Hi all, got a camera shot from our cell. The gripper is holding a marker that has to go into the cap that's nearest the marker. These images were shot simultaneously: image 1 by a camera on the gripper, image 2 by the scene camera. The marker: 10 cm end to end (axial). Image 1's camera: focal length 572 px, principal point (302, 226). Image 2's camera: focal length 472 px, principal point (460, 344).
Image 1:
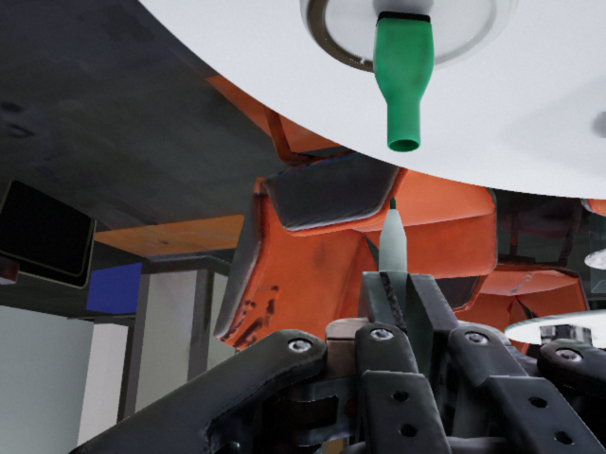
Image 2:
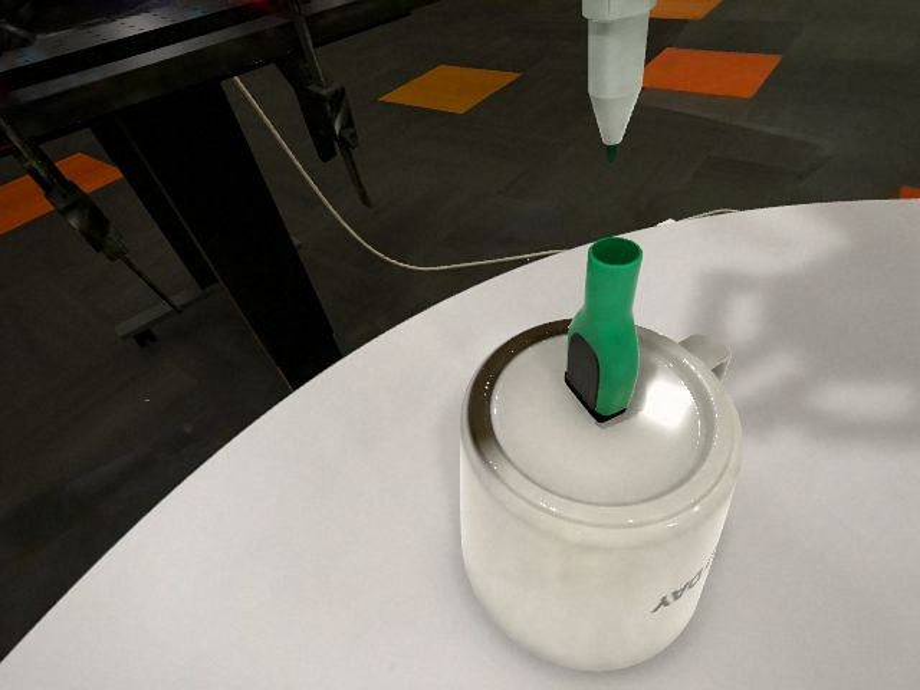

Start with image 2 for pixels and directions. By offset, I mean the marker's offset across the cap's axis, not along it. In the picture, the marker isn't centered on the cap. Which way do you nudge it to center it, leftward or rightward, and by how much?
Rightward, 3 mm
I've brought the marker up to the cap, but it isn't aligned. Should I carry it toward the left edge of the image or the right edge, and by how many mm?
The right edge, 3 mm
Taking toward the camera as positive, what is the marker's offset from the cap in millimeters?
-2 mm
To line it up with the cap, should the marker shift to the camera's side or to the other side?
the camera's side
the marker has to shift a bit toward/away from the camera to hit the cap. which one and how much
toward, 2 mm
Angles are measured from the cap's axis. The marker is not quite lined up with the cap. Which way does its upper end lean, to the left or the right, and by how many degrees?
To the left, 3°
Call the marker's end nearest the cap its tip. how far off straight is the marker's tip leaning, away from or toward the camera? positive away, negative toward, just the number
+4°
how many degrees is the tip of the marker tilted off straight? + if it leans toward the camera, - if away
-4°
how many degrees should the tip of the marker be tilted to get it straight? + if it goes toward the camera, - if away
+4°
